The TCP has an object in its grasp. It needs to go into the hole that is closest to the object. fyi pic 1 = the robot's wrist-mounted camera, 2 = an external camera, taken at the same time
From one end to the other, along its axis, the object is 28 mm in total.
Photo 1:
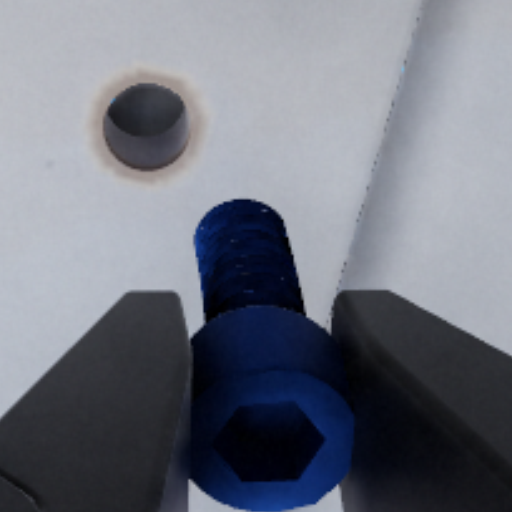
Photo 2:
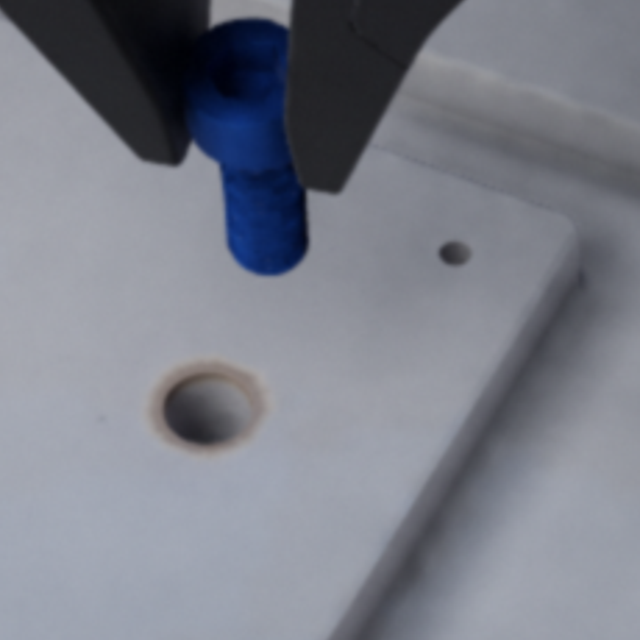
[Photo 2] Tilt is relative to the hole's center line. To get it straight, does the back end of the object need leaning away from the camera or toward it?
Away from the camera
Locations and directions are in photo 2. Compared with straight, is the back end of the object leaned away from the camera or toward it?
Toward the camera
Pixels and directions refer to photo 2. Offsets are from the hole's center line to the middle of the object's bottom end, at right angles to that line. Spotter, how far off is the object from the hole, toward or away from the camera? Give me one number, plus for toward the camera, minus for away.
+2.3 mm
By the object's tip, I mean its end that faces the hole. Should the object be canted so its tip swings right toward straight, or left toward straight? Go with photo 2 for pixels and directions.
Left
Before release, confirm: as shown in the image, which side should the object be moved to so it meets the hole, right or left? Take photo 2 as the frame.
Left
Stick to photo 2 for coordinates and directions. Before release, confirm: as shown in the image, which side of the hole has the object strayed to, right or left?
Right
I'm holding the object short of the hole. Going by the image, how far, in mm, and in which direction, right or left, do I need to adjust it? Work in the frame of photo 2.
6.7 mm, left
